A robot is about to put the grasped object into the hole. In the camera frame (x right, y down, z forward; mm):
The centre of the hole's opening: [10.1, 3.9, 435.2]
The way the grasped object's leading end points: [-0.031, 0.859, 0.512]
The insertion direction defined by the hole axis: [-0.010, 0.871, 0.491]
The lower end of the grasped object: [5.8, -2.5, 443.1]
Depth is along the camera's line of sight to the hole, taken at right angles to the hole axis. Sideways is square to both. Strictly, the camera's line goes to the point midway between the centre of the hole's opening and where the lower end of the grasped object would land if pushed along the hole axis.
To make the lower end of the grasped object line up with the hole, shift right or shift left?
right
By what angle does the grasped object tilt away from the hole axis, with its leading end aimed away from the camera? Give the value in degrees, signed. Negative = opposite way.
1
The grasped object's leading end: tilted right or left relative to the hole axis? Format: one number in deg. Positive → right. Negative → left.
-1
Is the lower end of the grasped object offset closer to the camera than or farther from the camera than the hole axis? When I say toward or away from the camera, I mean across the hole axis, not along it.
farther
